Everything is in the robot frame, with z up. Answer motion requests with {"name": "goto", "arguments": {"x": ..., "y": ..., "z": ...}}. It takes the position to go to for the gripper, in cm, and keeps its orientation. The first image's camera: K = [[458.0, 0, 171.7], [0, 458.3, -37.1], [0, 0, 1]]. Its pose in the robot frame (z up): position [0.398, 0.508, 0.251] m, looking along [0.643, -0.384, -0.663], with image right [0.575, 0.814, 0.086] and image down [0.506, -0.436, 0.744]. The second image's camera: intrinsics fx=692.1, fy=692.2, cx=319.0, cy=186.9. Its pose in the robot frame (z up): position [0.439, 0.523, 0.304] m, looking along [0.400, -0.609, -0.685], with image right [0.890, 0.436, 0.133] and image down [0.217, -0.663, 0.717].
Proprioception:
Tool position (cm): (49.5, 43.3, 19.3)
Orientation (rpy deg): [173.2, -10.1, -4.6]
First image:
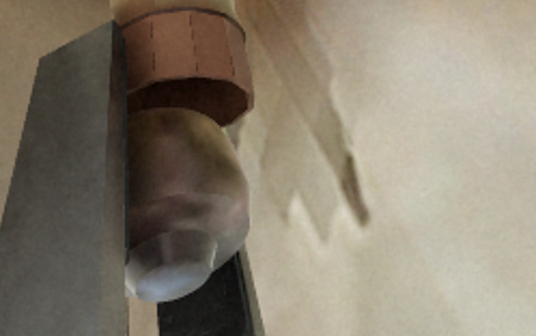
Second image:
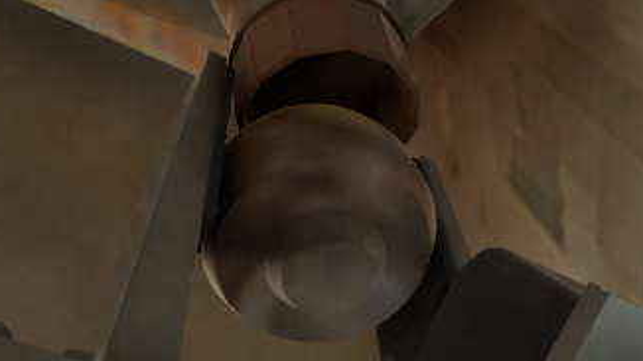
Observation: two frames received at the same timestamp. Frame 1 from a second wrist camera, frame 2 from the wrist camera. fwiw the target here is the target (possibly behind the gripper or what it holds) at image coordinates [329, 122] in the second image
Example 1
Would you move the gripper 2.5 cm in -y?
{"name": "goto", "arguments": {"x": 49.5, "y": 40.8, "z": 19.3}}
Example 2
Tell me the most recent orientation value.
[173.2, -10.1, -4.6]
